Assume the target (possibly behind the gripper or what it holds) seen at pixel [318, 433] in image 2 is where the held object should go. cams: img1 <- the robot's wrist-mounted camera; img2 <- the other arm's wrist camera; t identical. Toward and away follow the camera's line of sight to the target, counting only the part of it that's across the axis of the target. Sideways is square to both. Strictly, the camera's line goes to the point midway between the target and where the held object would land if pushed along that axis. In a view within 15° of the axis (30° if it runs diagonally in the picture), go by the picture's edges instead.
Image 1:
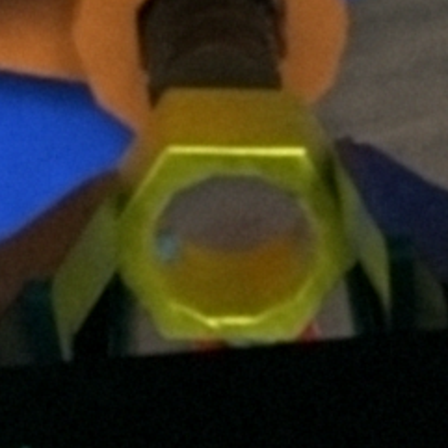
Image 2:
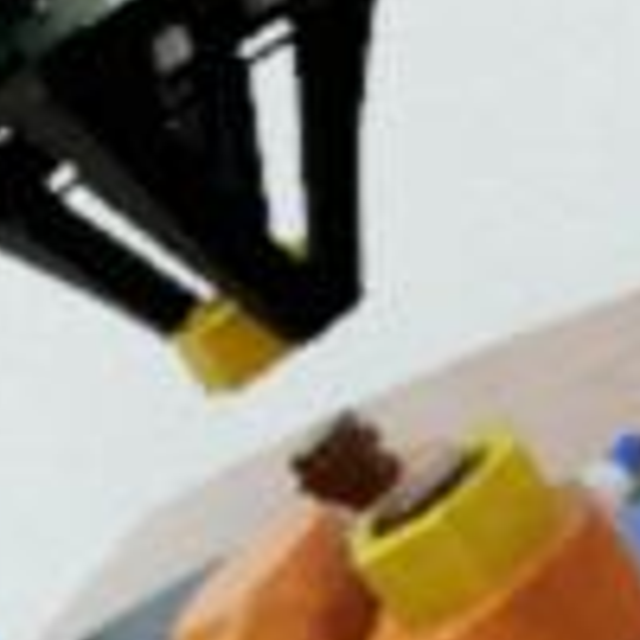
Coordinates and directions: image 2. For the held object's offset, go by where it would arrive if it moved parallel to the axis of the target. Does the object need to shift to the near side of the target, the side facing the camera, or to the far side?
near
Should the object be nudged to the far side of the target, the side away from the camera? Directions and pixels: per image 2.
No
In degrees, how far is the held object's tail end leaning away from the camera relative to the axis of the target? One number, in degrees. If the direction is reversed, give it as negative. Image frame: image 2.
-4
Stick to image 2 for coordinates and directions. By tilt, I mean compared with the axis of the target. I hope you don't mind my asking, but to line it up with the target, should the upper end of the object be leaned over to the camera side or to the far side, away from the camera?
Far side
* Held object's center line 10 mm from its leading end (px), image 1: (231, 223)
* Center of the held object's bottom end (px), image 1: (230, 184)
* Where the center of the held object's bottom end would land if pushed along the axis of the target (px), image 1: (218, 114)
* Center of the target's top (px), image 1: (217, 95)
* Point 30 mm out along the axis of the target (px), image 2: (243, 318)
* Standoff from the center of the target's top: 20 mm
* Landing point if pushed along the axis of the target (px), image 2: (329, 422)
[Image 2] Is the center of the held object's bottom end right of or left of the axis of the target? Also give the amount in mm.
3 mm right
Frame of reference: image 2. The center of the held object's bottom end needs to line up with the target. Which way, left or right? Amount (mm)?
3 mm left
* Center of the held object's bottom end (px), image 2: (280, 346)
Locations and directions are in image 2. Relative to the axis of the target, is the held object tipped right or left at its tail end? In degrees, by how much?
1 degree right
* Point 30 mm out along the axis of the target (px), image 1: (234, 202)
